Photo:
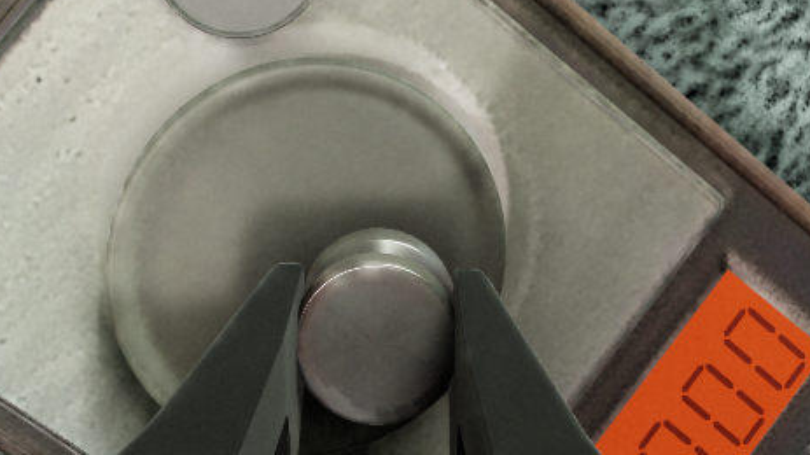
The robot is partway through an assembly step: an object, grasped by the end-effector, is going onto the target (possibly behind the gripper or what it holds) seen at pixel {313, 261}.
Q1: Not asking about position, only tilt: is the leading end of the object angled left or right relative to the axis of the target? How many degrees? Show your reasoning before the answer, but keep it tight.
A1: Leading end at (378, 301)
10 mm back along its center line: (375, 341)
If it were straight, that would be at (396, 342)
The difference has a component of 19.0 px left
At about 9.98 px/mm, that's 19.0 / 9.98 = 1.9 mm
Its back end leans asin(1.9 / 10) = 11° that way, so its leading end points right
Final answer: Right, 11°
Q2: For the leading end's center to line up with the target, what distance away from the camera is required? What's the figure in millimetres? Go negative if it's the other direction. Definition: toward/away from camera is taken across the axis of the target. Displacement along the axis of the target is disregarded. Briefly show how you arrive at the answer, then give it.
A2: Leading end at (378, 301), target at (313, 261)
Gap along the axis ≈ 3.5 mm
Pushed straight on, it lands at (373, 288)
Its miss has a component of 48.3 px away from the camera
Scale that way ≈ 8.39 px/mm
Offset = 48.3 / 8.39 = 5.8 mm
Final answer: -5.8
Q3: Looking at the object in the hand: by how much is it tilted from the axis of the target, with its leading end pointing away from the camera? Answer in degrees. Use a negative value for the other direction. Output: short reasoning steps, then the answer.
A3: Leading end at (378, 301)
10 mm back along its center line: (375, 341)
If it were straight, that would be at (396, 342)
The difference has a component of 8.1 px towards the camera
At about 9.36 px/mm, that's 8.1 / 9.36 = 0.9 mm
Its back end leans asin(0.9 / 10) = 5° that way, so its leading end points away from the camera
Final answer: 5
